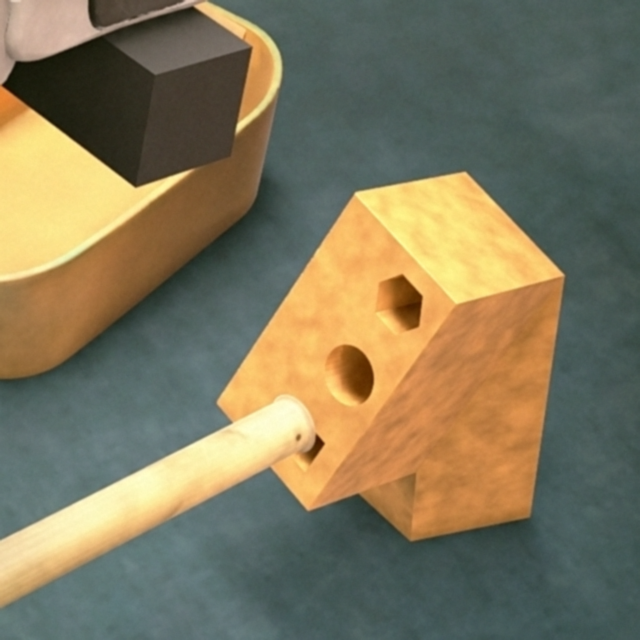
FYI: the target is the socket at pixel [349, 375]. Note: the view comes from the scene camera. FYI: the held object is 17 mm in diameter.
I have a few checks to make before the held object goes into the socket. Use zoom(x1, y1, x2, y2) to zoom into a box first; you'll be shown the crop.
zoom(150, 240, 440, 530)
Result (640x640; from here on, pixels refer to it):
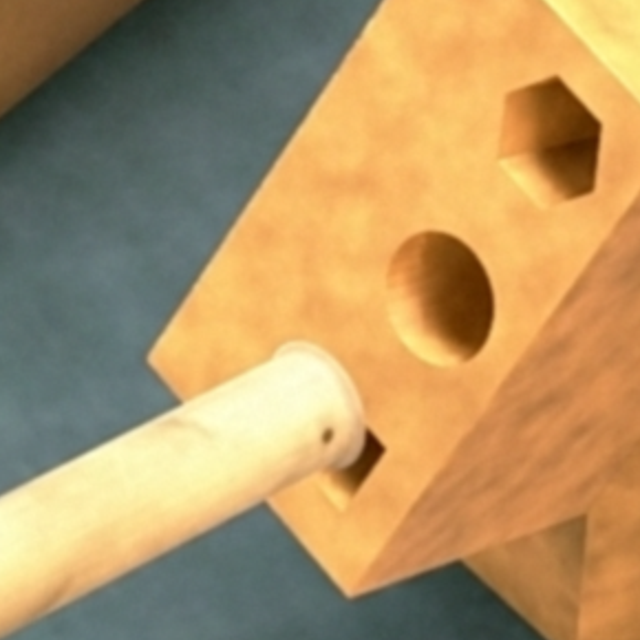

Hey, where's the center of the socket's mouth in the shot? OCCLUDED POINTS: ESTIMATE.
(439, 298)

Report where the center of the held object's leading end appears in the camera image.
(316, 405)

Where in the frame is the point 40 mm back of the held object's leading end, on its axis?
(82, 525)

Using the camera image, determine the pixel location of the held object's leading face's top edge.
(290, 342)

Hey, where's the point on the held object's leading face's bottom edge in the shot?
(343, 467)

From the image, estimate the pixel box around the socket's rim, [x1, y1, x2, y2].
[385, 230, 494, 366]

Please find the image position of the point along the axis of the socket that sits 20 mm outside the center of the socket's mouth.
(341, 327)

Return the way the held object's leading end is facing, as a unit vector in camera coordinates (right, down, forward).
[0.70, -0.33, 0.64]

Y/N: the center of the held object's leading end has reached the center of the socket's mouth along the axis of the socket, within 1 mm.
no

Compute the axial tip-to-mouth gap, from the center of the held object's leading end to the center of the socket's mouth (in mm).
21.6 mm

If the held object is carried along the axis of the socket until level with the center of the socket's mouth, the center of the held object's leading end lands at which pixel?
(422, 372)

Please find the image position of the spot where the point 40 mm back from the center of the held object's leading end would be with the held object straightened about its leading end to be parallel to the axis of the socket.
(104, 470)

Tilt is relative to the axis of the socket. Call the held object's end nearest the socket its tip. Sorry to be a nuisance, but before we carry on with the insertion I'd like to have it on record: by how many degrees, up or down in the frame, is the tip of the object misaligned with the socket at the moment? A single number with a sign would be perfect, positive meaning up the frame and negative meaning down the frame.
+8.1°

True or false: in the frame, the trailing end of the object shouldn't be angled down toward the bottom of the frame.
True

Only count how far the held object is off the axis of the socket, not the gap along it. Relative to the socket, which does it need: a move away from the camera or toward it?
toward

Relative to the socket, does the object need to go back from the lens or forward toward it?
Forward toward the lens, 6.2 mm.

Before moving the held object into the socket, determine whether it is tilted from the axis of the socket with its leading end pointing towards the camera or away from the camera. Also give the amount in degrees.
towards, 10.3°

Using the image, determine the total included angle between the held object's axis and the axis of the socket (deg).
13.0°
